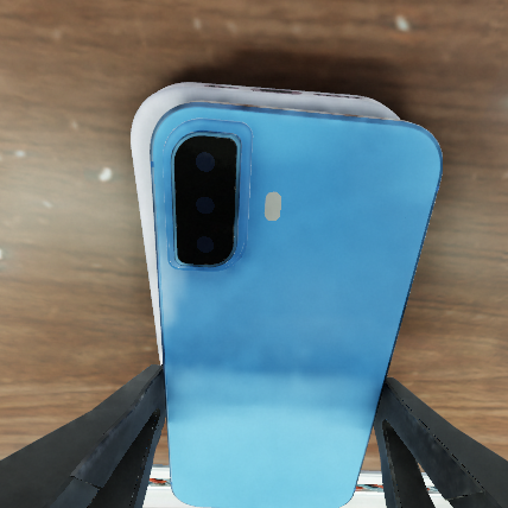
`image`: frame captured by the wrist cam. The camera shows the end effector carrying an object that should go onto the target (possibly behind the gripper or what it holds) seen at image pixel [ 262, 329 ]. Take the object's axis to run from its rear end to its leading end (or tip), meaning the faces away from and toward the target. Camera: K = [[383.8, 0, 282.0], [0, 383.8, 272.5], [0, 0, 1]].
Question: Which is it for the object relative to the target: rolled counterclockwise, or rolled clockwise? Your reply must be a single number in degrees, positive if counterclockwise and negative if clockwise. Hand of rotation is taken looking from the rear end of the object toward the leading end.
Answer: -1
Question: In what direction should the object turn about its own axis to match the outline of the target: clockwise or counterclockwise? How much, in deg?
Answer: 1° counterclockwise
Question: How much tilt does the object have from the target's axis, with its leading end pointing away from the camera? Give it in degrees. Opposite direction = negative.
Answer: 6
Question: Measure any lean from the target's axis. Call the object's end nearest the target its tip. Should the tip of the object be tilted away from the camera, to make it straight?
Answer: No
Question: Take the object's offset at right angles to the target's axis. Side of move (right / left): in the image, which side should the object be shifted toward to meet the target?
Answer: Left
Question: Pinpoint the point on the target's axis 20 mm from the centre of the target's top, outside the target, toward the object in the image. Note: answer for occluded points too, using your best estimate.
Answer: (260, 373)
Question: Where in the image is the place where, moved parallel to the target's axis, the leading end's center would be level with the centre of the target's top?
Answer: (276, 329)
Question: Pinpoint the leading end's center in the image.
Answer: (277, 350)
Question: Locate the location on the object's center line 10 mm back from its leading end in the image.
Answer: (277, 371)
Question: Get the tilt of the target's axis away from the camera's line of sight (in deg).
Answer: 41
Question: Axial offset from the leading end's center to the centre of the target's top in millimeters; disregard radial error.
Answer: 10.3 mm
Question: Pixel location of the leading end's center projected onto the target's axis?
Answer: (261, 350)
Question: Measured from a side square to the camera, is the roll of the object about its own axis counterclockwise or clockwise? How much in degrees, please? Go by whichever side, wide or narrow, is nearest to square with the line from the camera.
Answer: 6° clockwise
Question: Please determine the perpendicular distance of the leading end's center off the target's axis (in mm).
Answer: 5.2
